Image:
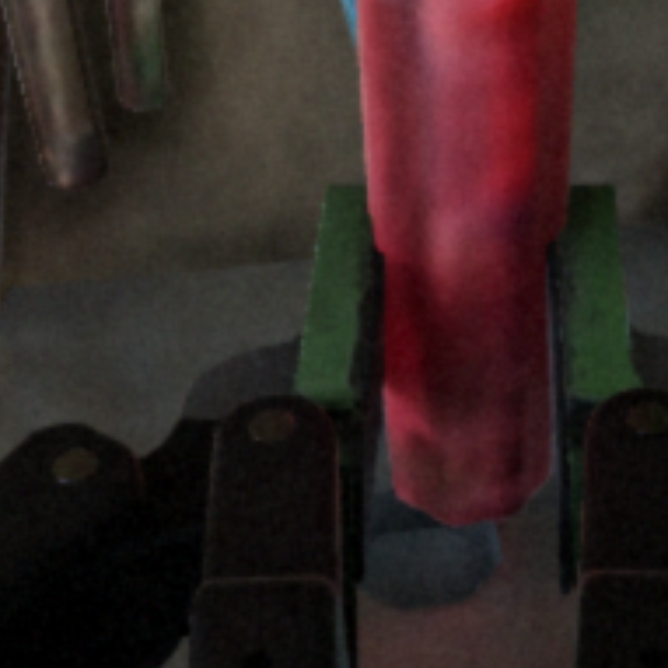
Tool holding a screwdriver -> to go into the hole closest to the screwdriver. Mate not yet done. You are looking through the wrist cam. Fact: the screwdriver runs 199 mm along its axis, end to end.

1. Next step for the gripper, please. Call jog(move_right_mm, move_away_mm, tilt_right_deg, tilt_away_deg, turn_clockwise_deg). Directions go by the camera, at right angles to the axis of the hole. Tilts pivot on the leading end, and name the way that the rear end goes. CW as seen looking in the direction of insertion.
jog(-7.8, -0.9, 1, 3, 0)
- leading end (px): x=470, y=470
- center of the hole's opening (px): x=419, y=545
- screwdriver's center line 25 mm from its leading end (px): x=466, y=347
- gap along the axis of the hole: 15 mm
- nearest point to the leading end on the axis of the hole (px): x=415, y=476
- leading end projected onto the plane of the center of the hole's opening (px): x=470, y=539
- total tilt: 3.1°
